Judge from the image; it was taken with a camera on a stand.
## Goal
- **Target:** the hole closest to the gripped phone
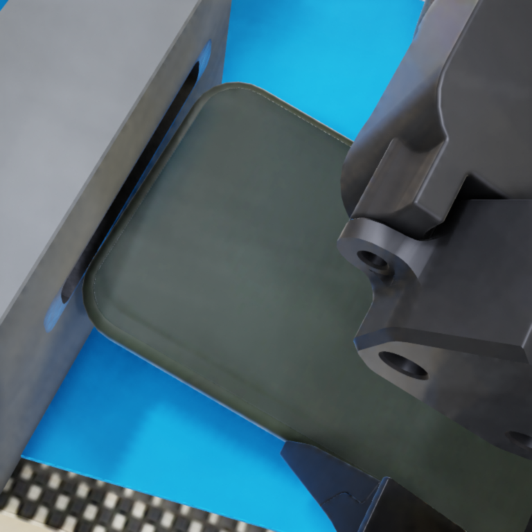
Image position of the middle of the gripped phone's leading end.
[143, 183]
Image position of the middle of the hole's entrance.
[135, 174]
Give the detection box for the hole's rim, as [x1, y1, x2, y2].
[62, 63, 199, 303]
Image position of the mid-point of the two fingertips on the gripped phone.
[366, 322]
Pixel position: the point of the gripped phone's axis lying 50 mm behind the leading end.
[303, 276]
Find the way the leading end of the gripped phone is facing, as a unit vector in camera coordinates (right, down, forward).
[-0.86, -0.50, 0.00]
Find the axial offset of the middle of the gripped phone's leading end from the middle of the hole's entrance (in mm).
3.6 mm
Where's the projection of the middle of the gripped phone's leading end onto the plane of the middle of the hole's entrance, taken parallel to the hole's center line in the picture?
[131, 178]
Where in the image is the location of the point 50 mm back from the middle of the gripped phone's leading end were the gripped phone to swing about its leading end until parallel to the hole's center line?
[312, 257]
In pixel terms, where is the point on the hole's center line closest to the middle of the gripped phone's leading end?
[147, 180]
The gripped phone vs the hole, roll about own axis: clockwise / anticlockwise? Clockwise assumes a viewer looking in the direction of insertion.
anticlockwise
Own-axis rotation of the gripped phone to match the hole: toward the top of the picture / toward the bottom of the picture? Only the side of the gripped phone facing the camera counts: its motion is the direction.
up
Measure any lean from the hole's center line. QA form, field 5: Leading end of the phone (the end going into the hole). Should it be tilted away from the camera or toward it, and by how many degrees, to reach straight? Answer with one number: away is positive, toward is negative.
3°
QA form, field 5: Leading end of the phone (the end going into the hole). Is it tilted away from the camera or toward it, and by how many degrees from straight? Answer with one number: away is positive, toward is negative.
-3°
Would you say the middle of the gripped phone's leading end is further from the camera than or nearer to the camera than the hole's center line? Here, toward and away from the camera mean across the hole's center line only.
nearer
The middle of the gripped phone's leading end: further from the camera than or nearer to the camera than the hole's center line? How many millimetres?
nearer, 2.7 mm
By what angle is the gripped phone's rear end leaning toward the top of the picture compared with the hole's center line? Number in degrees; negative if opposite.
-7
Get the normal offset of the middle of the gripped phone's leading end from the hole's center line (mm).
3.0 mm
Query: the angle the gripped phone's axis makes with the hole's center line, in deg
7 degrees
